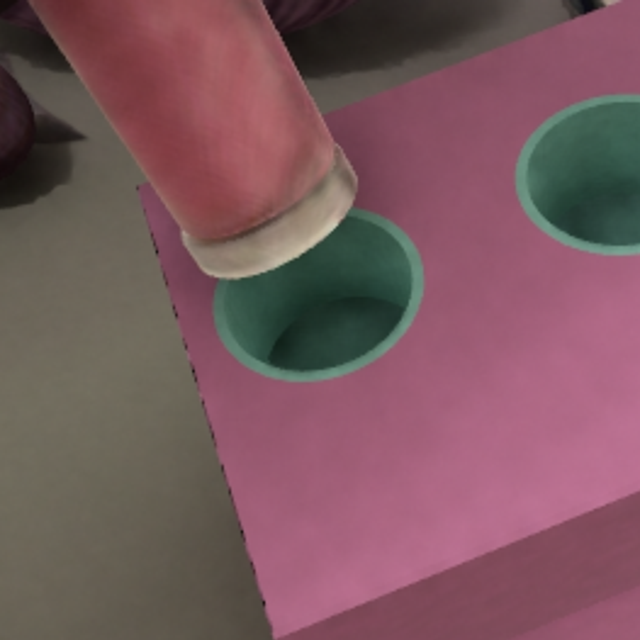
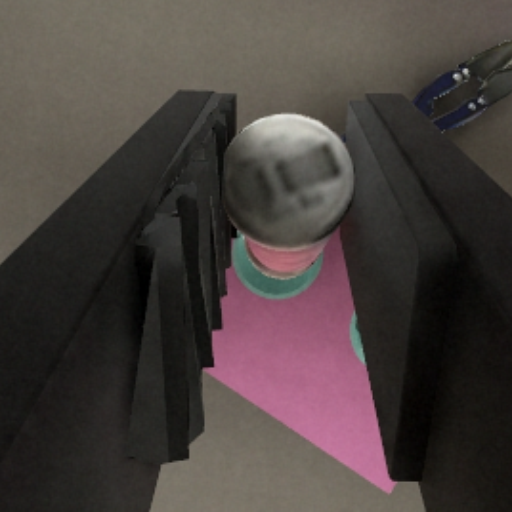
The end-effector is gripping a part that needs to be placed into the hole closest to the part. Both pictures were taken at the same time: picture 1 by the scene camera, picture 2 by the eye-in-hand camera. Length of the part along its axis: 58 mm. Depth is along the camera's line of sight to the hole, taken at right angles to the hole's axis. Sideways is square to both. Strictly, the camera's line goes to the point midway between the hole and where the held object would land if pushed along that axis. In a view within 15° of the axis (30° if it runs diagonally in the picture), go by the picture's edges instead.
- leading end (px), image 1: (278, 222)
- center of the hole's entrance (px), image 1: (317, 289)
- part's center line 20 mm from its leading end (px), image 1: (182, 60)
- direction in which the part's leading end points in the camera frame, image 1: [0.39, 0.67, 0.64]
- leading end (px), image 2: (284, 237)
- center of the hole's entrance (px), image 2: (277, 253)
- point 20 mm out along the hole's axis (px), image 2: (271, 275)
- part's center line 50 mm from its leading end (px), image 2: (287, 188)
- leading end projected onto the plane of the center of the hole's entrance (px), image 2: (285, 232)
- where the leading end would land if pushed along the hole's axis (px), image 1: (293, 257)
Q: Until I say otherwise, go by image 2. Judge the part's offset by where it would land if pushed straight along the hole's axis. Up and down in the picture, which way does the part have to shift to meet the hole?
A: Down
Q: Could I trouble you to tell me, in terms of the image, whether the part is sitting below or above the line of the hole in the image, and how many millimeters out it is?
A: Above, 5.8 mm
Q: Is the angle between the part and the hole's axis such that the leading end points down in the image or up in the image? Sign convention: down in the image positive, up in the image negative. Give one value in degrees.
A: 22
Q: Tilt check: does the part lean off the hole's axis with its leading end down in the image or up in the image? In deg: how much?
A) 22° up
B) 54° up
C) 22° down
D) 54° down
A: C
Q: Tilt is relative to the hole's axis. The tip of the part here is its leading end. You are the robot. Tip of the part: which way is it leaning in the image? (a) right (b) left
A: b
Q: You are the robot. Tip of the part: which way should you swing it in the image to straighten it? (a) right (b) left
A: a
